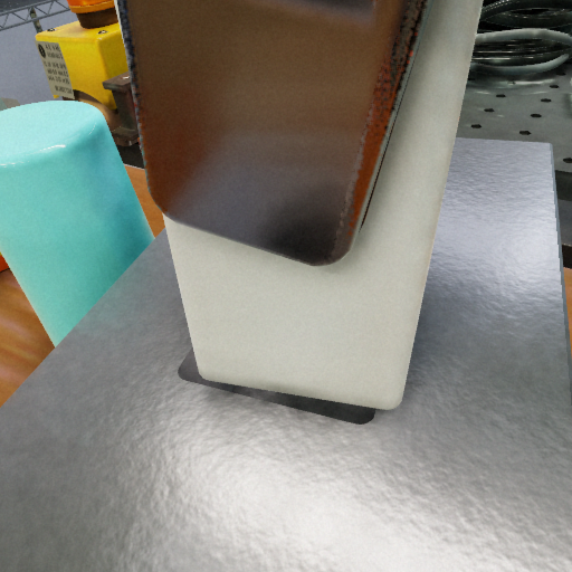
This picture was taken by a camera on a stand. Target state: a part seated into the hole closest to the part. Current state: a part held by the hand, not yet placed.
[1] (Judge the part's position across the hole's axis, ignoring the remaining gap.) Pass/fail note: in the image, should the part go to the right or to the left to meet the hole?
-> To the left
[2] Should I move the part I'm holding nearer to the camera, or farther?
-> I should move it farther.
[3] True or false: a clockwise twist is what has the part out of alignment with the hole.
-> False
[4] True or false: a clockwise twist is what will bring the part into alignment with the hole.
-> True
